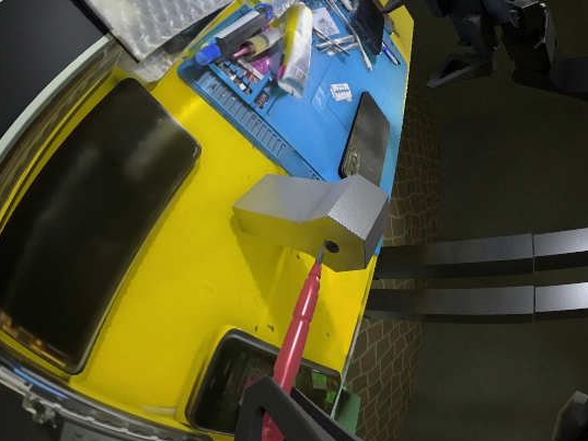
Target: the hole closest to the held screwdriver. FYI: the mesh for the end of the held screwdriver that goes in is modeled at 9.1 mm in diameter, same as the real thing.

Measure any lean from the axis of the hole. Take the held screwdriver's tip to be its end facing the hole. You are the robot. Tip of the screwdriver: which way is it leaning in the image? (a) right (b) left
b

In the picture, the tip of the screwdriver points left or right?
left

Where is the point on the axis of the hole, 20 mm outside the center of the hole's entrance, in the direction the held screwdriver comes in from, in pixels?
(316, 270)

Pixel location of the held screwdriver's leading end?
(325, 238)

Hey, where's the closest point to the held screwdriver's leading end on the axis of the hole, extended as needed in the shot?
(329, 249)

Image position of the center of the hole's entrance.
(331, 247)

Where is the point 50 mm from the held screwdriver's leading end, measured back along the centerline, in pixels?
(303, 314)

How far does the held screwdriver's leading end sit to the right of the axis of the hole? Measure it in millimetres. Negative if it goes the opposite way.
-6.1

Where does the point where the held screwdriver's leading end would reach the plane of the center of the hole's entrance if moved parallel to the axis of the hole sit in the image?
(327, 235)

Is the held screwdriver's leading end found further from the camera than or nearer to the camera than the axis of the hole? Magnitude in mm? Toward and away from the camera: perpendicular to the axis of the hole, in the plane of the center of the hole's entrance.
Nearer, 6.8 mm

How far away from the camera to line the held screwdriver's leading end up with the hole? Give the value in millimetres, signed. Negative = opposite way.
6.8
